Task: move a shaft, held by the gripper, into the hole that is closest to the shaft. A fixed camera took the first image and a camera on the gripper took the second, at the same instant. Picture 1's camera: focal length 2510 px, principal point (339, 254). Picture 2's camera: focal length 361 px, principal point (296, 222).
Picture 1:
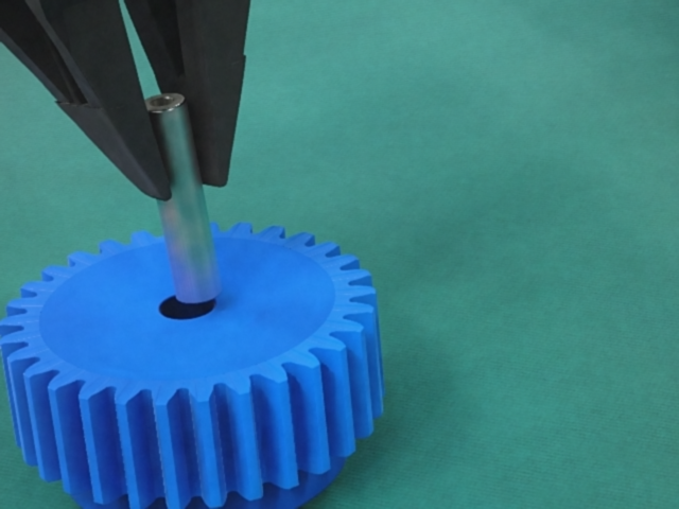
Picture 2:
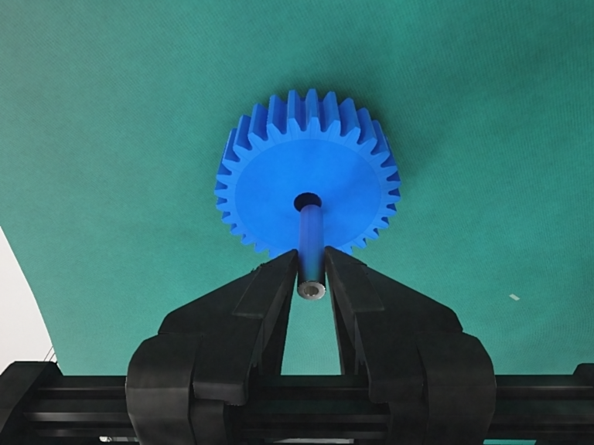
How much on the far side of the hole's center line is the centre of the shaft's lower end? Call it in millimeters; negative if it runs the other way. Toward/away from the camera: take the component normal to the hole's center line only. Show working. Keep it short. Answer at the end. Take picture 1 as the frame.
Picture 1: leading end at (199, 293), hole at (187, 305)
Picture 2: leading end at (311, 213), hole at (307, 203)
Let g be the gap along the axis, d the offset away from picture 1's camera, and s the offset to the right in picture 1
s ≈ 3.5 mm
In picture 1 it looks 2.6 mm out along the axis: 0.88 g + 0.47 d = 2.6
In picture 2 it looks 5.3 mm out along the axis: 0.64 g - 0.66 d + 0.39 s = 5.3
Solving: g = 4.0 mm, d = -2.0 mm
Answer: -2.0
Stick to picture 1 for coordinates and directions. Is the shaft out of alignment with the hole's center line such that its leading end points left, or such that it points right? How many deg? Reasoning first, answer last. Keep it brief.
Leading end at (199, 293)
50 mm back along its center line: (164, 114)
If it were straight, that would be at (177, 116)
The difference has a component of 13.4 px left
At about 4.05 px/mm, that's 13.4 / 4.05 = 3.3 mm
Its tail end leans asin(3.3 / 50) = 4° that way, so its leading end points right
Answer: 4° right
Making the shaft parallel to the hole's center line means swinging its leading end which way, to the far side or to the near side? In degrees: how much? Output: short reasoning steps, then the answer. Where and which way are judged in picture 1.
If it were straight, the shaft would be seen about 62° from end-on
It's seen about 65° from end-on
Its tail end leans 65 - 62 = 3° to the far side, so its leading end points to the near side
Answer: 3° to the far side
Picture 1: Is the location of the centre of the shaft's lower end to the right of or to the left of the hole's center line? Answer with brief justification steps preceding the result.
Leading end at (199, 293), hole at (187, 305)
Gap along the axis ≈ 4.0 mm
Pushed straight in, it lands at (201, 307)
Its miss has a component of 13.5 px right
Scale that way ≈ 3.89 px/mm
Offset = 13.5 / 3.89 = 3.5 mm
Answer: Right
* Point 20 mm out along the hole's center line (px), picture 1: (178, 236)
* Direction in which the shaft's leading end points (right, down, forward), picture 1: [0.15, 0.90, 0.41]
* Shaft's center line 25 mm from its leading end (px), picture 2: (311, 245)
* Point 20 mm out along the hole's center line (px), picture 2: (308, 229)
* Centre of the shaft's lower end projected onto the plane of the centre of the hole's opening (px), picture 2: (311, 208)
